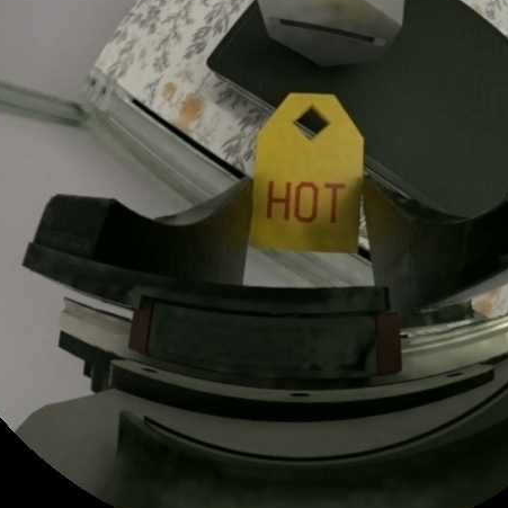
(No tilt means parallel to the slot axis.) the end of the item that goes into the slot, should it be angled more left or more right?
right
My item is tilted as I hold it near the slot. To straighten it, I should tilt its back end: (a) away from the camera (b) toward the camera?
a
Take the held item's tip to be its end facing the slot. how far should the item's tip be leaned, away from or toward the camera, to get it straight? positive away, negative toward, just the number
-5°
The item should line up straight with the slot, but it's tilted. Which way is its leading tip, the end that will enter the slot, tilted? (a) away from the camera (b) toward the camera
a
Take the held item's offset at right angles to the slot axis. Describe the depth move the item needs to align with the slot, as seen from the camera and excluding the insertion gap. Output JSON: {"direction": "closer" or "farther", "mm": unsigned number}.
{"direction": "closer", "mm": 19}
